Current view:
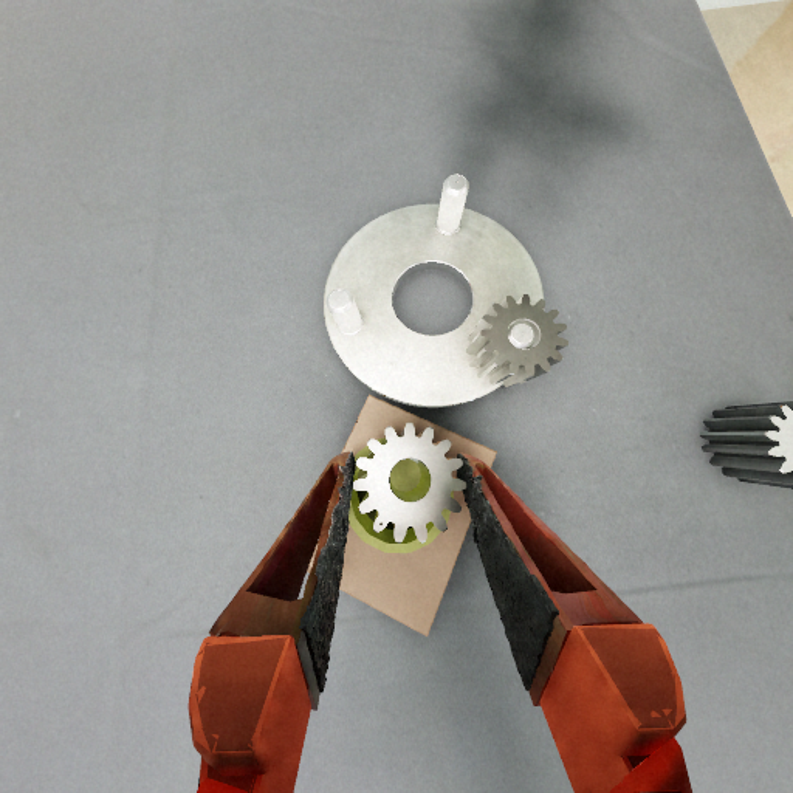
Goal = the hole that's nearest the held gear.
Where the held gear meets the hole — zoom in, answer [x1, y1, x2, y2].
[280, 380, 490, 590]
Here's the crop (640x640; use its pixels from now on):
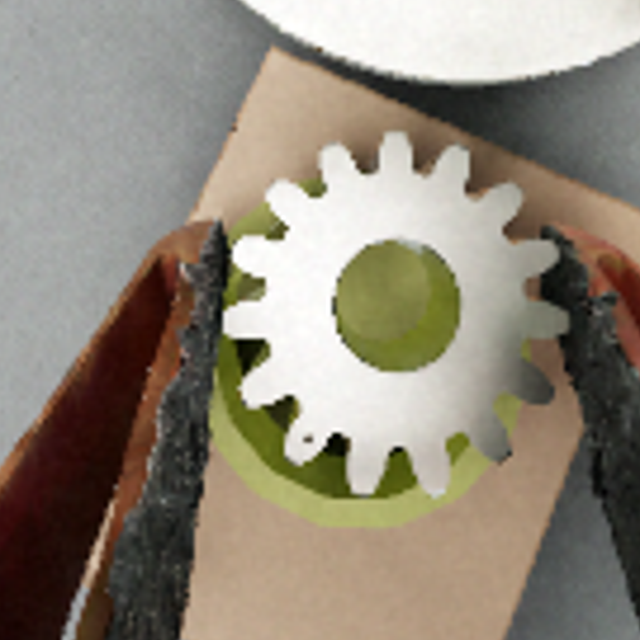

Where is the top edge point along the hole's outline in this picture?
[357, 195]

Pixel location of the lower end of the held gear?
[381, 288]

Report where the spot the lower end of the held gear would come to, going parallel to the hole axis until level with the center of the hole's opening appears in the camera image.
[381, 285]

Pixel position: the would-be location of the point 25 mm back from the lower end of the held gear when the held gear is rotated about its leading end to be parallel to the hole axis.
[382, 325]

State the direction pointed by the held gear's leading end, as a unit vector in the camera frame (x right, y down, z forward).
[-0.04, 0.26, 0.97]

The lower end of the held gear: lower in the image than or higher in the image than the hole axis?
Higher

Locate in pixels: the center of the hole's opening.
[357, 343]

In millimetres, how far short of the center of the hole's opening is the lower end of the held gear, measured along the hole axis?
Unclear from nearly end-on: roughly 0 to 8 mm. A look from the side would help.

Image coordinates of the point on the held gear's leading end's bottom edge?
[383, 439]

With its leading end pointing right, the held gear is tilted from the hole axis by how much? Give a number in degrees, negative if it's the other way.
-4

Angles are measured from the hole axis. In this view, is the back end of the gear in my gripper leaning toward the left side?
No
